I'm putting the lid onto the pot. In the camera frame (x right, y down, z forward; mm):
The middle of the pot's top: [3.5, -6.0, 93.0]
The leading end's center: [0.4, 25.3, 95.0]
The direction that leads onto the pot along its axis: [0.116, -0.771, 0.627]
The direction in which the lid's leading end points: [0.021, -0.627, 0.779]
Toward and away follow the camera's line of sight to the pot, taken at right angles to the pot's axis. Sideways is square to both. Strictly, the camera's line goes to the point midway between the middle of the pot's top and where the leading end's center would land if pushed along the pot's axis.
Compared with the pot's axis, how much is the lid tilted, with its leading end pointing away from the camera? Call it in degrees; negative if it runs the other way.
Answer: 12
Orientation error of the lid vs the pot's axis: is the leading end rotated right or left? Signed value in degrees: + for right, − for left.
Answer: -5
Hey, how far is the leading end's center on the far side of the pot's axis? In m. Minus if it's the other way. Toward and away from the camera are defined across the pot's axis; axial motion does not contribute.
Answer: 0.0213
